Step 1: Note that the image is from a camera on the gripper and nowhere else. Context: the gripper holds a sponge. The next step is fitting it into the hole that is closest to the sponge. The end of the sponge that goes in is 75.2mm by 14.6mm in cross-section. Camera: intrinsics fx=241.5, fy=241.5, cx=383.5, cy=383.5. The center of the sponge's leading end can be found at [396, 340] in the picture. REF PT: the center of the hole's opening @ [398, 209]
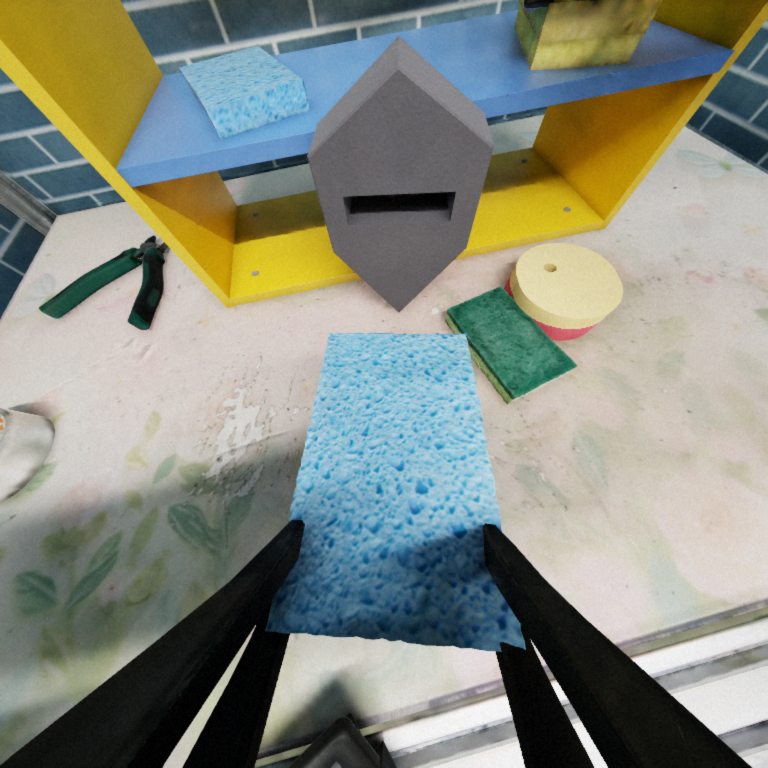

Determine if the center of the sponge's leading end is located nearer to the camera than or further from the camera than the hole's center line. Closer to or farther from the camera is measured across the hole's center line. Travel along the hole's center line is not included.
Further

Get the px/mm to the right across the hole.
1.3

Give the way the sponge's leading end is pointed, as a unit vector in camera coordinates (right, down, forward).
[0.04, -0.85, 0.53]

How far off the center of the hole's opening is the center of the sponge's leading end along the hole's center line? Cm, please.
11.61 cm

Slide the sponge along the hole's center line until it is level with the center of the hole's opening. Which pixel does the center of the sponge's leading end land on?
[398, 213]

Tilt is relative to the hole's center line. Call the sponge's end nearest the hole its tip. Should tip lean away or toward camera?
toward

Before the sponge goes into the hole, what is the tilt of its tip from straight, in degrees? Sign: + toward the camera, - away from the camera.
-8°

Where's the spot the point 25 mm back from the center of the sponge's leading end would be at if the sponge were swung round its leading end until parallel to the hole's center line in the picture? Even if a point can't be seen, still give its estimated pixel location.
[395, 380]

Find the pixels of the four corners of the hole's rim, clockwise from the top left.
[342, 196], [456, 191], [450, 221], [348, 225]

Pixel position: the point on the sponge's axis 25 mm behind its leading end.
[395, 377]
